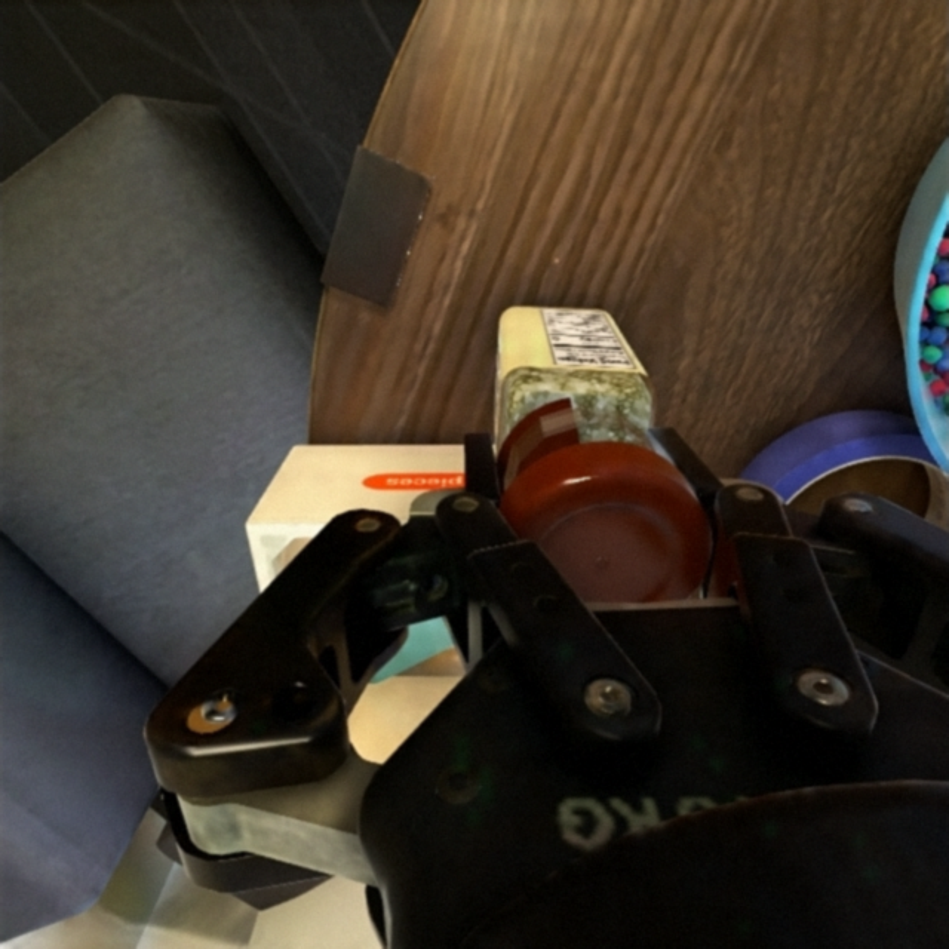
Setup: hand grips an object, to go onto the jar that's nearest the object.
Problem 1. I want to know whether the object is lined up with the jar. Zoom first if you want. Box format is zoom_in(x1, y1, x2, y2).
zoom_in(440, 290, 770, 620)
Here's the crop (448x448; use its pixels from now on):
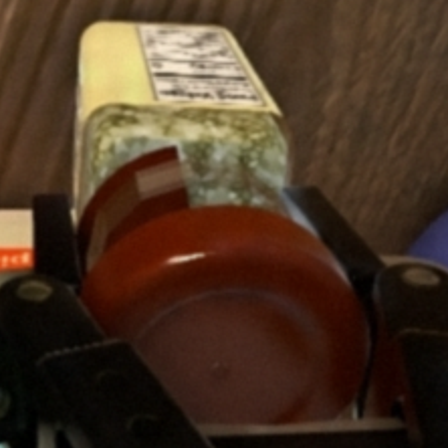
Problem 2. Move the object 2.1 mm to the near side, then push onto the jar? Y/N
No. That move goes the wrong way. Swing the object's back end 2° left and 3° to the near side, pivoting on its leading end. Move the object 2.1 mm to the far side. Then guide it straight on.
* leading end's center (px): (206, 325)
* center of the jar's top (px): (195, 274)
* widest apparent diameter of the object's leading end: 282 px
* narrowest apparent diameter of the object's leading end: 221 px
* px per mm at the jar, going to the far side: 4.7
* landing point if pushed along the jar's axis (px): (190, 265)
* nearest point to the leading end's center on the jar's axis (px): (210, 336)
